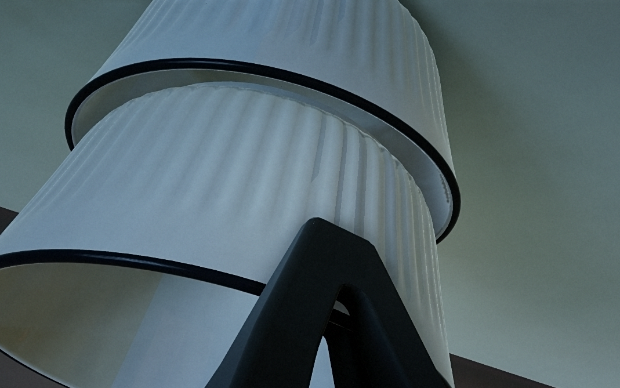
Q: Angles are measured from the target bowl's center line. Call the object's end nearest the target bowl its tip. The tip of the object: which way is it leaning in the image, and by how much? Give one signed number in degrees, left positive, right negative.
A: -2°

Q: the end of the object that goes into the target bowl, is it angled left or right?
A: right

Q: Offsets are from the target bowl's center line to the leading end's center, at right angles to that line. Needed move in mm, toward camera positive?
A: -18 mm

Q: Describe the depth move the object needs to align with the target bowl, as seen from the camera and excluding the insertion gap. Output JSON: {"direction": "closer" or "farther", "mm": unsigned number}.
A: {"direction": "farther", "mm": 18}

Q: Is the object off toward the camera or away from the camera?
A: toward the camera

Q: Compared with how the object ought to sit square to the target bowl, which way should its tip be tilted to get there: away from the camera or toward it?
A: Toward it

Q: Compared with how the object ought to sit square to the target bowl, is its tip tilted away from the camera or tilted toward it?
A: Away from the camera
